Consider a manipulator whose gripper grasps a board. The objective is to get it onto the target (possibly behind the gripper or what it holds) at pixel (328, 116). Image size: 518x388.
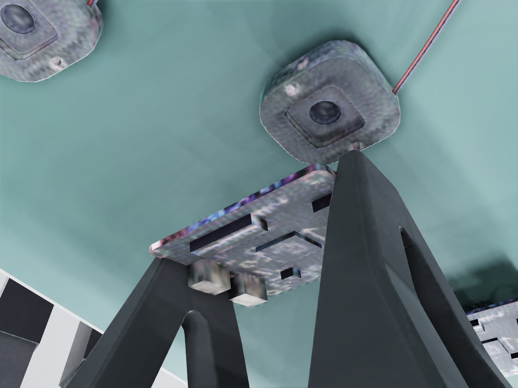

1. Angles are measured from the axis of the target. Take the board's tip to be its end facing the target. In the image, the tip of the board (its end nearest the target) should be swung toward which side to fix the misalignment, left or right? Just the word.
right
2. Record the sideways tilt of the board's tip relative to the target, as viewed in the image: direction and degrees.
Left, 11°
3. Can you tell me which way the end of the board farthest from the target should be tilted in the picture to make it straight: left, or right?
Left
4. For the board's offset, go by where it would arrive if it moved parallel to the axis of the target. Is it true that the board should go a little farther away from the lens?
No
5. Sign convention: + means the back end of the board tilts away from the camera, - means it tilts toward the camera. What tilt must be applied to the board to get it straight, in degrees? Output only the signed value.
-14
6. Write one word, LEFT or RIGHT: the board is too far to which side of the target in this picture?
LEFT
